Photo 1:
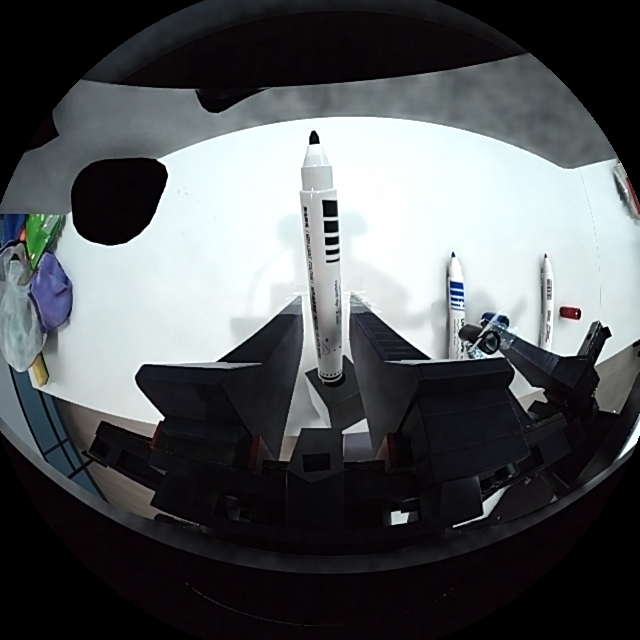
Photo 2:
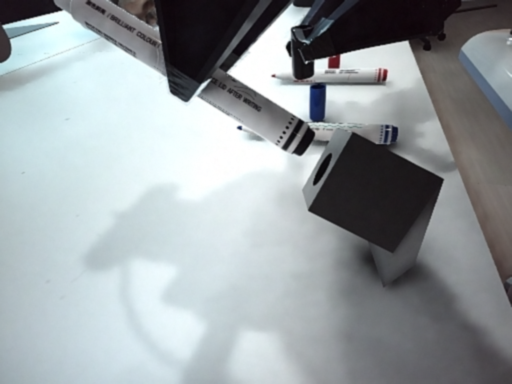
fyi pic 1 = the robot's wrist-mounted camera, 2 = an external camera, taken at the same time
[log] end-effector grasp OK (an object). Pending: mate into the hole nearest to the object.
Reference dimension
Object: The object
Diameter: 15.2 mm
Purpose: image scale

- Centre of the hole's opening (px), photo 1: (333,378)
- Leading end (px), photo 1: (330,377)
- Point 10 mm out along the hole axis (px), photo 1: (332,368)
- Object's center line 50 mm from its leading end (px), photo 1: (326,316)
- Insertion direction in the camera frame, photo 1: [0.13, 0.81, 0.57]
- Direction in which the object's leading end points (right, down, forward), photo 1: [0.07, 0.78, 0.62]
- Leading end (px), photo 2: (308,145)
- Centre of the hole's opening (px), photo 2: (322,169)
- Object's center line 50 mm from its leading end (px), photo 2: (209,83)
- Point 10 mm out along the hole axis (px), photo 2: (302,159)
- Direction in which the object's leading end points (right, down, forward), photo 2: [0.85, 0.52, 0.05]
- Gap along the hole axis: 11.8 mm
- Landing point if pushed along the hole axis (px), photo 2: (332,157)
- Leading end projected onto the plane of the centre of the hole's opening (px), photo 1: (332,388)
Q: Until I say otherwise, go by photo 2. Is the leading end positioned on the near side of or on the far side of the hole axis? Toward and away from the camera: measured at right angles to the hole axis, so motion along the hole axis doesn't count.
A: Near side
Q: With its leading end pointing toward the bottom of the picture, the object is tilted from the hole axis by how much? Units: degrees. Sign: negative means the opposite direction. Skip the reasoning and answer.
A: 5
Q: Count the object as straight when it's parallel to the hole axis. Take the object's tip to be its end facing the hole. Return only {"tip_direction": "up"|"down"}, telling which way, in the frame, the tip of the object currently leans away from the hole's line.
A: {"tip_direction": "down"}
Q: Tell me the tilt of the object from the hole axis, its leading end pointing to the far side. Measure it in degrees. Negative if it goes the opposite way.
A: -1
